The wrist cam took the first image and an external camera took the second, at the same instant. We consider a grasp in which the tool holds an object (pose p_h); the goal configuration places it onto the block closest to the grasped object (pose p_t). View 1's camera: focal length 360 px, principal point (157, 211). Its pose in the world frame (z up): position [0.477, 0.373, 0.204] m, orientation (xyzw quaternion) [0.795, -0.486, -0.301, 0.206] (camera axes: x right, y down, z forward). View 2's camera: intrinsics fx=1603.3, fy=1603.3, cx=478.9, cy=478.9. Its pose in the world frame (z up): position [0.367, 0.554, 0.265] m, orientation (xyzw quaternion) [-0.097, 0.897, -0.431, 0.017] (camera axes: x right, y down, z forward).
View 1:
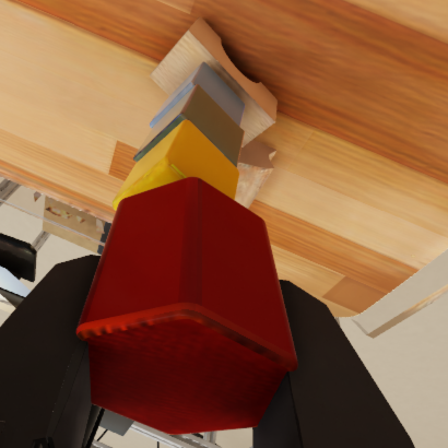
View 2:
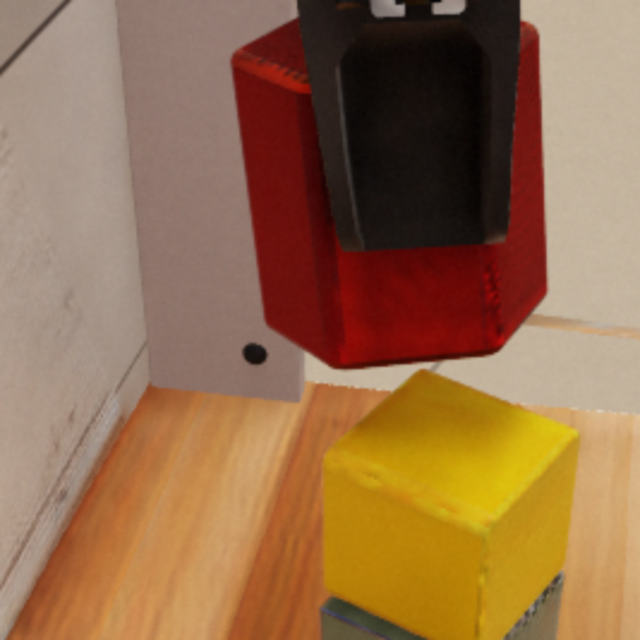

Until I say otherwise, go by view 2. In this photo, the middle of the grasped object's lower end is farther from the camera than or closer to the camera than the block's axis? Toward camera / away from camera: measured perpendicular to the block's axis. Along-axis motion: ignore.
farther

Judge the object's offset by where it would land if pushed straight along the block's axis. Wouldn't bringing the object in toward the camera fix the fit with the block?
Yes

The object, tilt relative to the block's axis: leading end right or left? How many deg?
6.1° right

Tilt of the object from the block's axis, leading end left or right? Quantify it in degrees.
6.1° right

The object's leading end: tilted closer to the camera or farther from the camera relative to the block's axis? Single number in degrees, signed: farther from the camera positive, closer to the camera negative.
-9.3

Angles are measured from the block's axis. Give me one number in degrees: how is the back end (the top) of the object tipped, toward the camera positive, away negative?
-9.3°
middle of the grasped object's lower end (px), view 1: (186, 240)
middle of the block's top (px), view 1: (167, 214)
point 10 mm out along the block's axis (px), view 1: (159, 234)
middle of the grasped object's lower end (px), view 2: (407, 313)
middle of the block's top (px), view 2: (454, 437)
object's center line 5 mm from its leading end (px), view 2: (404, 282)
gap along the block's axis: 16.5 mm
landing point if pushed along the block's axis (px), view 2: (404, 403)
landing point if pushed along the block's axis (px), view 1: (197, 204)

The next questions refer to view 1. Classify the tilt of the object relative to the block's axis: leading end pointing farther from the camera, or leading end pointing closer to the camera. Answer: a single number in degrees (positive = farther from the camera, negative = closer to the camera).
6.6

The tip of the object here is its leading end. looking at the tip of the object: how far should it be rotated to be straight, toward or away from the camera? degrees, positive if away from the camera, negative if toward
-6.6°
